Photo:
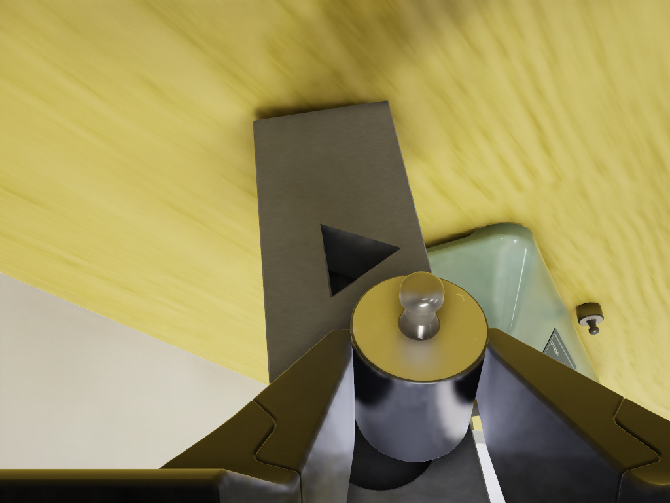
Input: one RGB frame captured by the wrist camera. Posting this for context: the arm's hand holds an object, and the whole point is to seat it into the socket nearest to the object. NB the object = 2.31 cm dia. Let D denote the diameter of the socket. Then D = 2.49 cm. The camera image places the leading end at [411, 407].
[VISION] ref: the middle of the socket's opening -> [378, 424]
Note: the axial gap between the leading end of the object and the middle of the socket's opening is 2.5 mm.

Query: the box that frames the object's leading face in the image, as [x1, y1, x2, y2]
[353, 359, 469, 462]
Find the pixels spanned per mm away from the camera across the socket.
4.9
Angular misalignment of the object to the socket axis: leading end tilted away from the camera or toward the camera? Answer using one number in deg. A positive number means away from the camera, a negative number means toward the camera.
-12
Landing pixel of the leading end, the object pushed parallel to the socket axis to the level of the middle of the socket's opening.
[411, 411]
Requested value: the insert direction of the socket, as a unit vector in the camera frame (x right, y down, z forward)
[0.08, 0.55, 0.83]
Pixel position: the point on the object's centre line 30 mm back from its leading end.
[420, 311]
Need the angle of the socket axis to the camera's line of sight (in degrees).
16°
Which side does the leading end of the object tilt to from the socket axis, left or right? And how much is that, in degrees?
left, 1°
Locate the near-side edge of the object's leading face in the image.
[412, 462]
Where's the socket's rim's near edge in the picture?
[376, 490]
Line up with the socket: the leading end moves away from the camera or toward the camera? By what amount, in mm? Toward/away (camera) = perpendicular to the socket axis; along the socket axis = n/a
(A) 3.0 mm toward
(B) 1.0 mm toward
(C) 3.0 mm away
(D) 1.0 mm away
A
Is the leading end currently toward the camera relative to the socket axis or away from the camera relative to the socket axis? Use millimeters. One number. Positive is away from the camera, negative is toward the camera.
3.0
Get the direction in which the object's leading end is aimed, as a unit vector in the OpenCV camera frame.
[0.04, 0.71, 0.70]
